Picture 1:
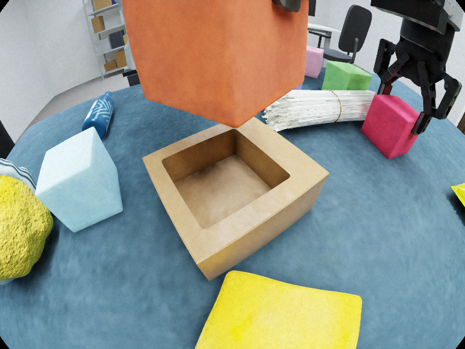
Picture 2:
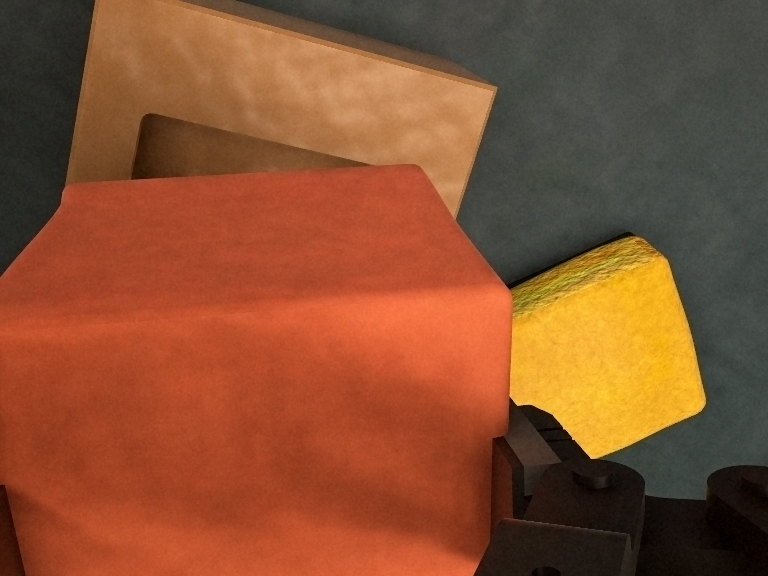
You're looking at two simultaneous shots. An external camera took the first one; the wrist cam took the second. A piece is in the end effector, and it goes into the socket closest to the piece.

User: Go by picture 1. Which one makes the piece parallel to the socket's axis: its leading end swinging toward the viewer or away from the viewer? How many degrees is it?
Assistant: away, 3 degrees

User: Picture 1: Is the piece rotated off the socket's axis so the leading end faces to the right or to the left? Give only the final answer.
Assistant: right

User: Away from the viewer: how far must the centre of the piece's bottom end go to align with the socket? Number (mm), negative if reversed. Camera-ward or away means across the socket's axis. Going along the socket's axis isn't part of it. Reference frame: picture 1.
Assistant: -7.4

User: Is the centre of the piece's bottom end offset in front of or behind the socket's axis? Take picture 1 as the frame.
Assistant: behind

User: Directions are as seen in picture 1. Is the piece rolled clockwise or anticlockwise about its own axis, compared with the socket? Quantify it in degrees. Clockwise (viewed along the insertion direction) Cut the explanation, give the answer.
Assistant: anticlockwise, 17 degrees

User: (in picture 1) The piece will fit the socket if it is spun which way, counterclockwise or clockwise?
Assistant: clockwise
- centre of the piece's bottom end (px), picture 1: (225, 87)
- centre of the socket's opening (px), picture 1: (221, 167)
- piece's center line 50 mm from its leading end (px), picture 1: (218, 2)
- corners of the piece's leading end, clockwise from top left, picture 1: (145, 100), (220, 67), (304, 83), (236, 132)
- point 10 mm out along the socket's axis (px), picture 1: (221, 157)
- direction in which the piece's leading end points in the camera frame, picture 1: [0.06, 0.70, 0.72]
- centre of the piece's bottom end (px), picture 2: (260, 331)
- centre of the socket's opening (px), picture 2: (252, 271)
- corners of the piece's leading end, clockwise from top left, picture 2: (64, 181), (420, 161), (423, 456), (115, 485)
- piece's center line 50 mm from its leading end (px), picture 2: (262, 461)
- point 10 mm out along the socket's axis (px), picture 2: (254, 284)
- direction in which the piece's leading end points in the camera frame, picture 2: [-0.13, -0.37, 0.92]
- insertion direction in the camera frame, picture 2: [-0.19, -0.38, 0.91]
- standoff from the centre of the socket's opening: 59.5 mm
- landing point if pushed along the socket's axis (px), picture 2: (246, 239)
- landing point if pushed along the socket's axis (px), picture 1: (229, 160)
